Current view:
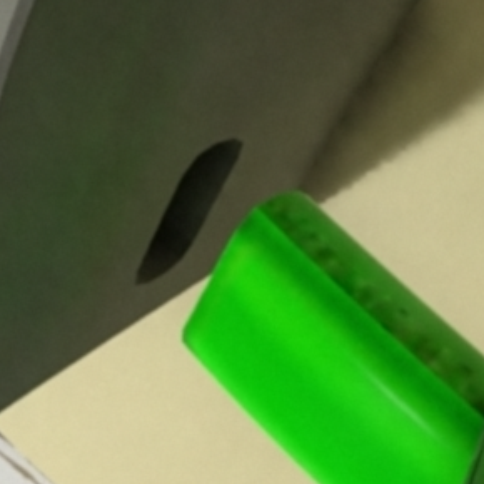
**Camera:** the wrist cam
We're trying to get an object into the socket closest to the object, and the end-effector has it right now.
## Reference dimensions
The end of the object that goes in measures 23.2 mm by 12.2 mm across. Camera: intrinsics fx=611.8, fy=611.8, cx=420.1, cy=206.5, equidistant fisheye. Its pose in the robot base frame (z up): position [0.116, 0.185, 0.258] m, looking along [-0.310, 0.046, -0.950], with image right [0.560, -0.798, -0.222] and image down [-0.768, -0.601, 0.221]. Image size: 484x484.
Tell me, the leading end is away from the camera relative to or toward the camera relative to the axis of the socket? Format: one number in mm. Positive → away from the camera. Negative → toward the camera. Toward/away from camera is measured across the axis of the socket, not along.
-13.5
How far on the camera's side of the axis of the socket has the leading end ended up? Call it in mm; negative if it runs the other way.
13.5
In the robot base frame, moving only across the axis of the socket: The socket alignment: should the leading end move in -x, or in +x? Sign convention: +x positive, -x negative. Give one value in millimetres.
-6.4
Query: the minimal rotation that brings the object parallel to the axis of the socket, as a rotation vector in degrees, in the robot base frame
[10, 0, 0]
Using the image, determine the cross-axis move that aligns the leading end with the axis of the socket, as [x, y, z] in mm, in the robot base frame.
[-6.4, 0.0, -12.0]
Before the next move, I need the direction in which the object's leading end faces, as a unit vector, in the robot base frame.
[0.01, 0.98, -0.18]
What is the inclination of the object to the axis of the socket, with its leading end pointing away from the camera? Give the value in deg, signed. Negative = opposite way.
9
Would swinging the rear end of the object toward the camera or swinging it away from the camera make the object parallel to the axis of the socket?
Away
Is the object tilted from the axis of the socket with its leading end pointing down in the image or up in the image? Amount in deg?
Up, 6 degrees
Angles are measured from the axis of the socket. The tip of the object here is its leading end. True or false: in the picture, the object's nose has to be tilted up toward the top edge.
False
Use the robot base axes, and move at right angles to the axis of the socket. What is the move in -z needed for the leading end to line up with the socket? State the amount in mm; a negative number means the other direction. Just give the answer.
12.0
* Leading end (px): x=241, y=270
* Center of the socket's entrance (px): x=187, y=214
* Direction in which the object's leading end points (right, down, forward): [-0.74, -0.64, 0.22]
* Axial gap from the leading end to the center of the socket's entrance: 14.2 mm
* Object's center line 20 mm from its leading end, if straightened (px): x=381, y=378
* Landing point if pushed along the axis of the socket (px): x=154, y=196
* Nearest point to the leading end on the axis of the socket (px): x=263, y=276
